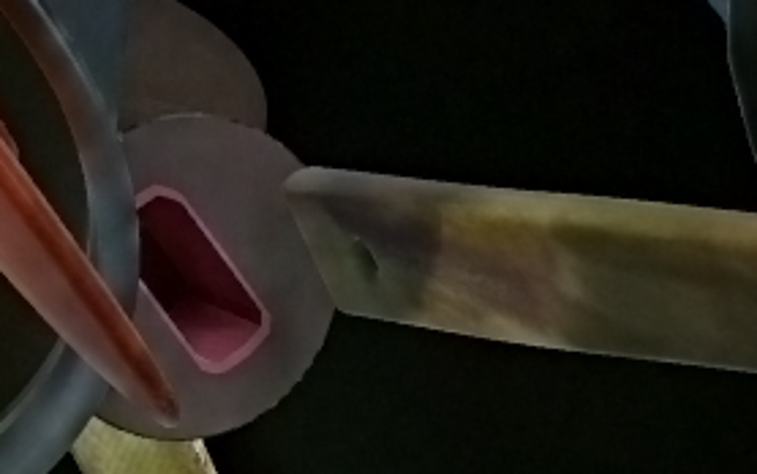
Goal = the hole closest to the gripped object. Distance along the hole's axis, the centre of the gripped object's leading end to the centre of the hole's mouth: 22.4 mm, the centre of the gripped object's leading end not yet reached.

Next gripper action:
Swing the gripped object's tail end 4.5° toward the bottom of the picture, pivoting on its leading end. Roll it 11.1° anticlockwise, as seen from its tail end. Shift the gripped object 13.0 mm toward the bottom of the picture and 9.5 mm toward the viewer. Then slide it straight in.
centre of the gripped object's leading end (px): [322, 239]
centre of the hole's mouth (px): [189, 279]
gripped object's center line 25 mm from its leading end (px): [391, 247]
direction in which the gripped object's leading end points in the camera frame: [-0.43, -0.07, 0.90]
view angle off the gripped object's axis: 24.1°
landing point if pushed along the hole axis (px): [267, 222]
